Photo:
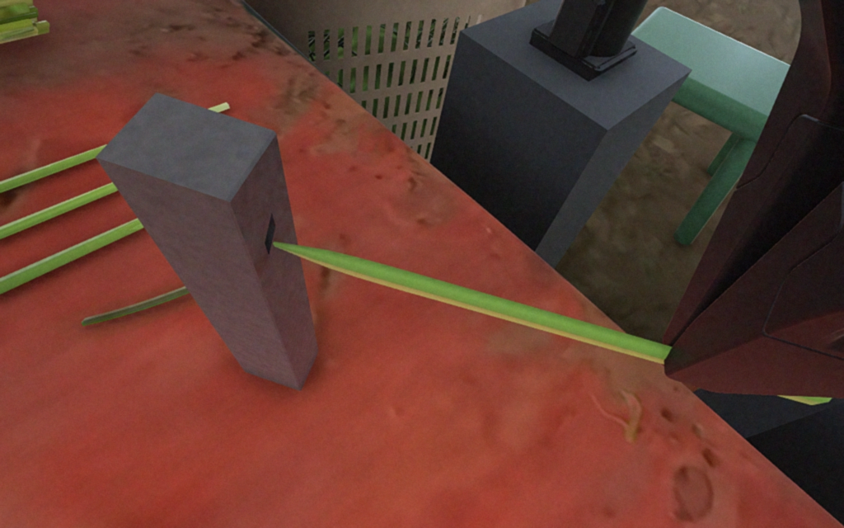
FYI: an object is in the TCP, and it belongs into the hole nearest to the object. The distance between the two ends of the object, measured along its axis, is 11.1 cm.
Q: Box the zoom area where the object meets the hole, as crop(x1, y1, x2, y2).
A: crop(250, 180, 410, 340)
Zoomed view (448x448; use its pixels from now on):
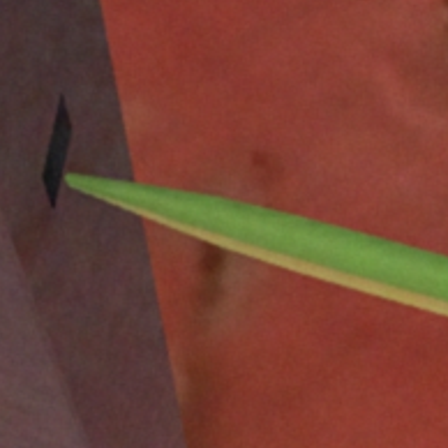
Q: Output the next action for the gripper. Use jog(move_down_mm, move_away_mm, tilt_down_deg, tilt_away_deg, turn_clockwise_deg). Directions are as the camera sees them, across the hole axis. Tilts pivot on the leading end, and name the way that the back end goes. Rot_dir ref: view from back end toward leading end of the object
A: jog(-1.6, -1.8, 3, 4, 0)
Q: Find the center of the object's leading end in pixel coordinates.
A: (64, 178)
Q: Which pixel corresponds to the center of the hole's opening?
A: (57, 153)
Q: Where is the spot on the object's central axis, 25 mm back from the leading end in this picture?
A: (383, 268)
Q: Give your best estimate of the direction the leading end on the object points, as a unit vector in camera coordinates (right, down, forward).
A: [-0.96, -0.27, 0.10]
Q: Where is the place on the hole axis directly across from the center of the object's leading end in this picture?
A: (63, 155)
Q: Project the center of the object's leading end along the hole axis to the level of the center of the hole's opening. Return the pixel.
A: (58, 176)
